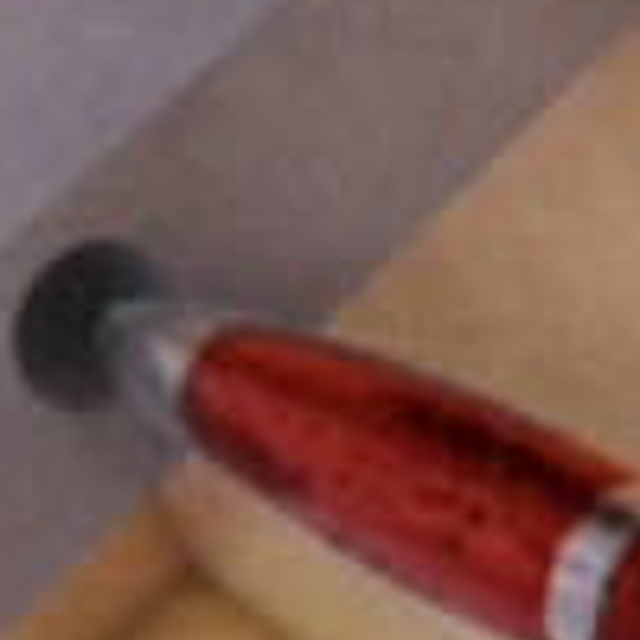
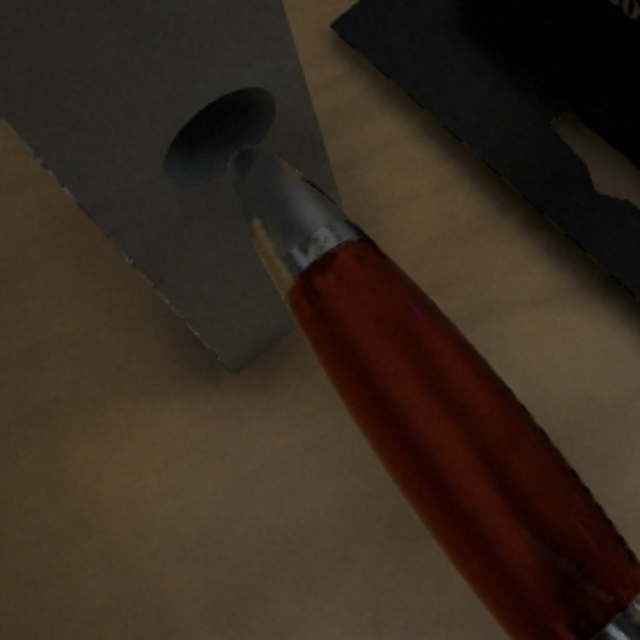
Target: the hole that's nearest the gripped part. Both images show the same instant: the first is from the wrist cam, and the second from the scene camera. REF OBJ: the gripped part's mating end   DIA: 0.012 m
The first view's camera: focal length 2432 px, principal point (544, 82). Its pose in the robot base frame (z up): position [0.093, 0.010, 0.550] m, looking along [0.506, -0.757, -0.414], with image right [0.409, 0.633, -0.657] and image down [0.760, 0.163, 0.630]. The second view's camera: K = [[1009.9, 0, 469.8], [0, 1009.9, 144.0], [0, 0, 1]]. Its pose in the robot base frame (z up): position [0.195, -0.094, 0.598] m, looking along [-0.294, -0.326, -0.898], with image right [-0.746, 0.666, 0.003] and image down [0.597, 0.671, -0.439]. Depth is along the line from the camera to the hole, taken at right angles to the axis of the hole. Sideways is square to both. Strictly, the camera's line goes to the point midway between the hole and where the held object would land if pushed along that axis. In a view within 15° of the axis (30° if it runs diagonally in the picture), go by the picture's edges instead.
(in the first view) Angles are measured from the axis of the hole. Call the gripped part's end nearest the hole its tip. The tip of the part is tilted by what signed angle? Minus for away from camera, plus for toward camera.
+4°
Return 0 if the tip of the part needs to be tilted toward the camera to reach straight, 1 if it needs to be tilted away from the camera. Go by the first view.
1
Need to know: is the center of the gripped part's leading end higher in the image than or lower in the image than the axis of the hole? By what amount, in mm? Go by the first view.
higher, 0.5 mm
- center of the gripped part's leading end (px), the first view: (115, 328)
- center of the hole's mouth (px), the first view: (95, 326)
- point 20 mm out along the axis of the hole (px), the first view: (243, 397)
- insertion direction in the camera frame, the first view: [-0.63, -0.16, 0.76]
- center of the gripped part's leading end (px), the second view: (242, 155)
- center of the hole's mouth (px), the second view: (221, 138)
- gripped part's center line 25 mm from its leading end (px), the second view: (393, 355)
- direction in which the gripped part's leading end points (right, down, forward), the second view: [-0.62, -0.72, 0.33]
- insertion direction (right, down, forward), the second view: [-0.67, -0.67, 0.33]
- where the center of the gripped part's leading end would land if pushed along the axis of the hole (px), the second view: (225, 137)
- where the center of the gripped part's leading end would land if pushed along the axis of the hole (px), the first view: (96, 319)
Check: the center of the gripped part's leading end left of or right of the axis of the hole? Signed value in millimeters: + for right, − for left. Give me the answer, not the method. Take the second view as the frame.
0.4
